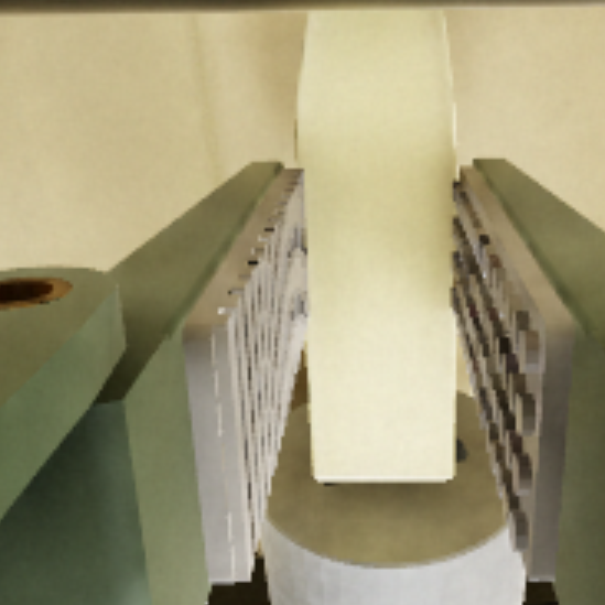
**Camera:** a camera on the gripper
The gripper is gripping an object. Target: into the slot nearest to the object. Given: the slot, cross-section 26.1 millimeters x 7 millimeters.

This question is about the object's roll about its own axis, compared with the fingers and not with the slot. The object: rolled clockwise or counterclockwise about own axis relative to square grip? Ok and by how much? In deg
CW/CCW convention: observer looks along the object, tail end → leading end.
Clockwise, 1°
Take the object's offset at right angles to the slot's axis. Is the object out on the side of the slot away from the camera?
No
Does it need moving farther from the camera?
Yes.
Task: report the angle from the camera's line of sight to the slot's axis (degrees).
50°
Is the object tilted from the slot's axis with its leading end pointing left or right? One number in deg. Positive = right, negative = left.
-1
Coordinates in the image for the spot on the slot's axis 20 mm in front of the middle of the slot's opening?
(389, 363)
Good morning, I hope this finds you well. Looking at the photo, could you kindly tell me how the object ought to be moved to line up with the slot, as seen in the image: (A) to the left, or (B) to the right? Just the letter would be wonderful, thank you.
B
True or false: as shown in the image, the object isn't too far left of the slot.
False
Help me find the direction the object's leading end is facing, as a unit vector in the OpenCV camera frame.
[0.02, 0.95, 0.32]
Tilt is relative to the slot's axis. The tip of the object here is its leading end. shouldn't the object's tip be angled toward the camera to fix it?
no
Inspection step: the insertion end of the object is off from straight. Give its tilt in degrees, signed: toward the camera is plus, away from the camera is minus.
15°
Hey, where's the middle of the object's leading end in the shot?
(383, 477)
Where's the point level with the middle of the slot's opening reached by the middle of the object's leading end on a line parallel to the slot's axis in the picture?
(383, 493)
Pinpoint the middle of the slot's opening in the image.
(392, 459)
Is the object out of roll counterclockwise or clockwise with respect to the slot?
Clockwise
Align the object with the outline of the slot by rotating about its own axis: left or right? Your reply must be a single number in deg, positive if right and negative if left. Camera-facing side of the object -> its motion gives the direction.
14
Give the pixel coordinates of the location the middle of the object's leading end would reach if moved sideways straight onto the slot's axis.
(391, 445)
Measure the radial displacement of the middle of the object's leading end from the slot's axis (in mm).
8.4 mm
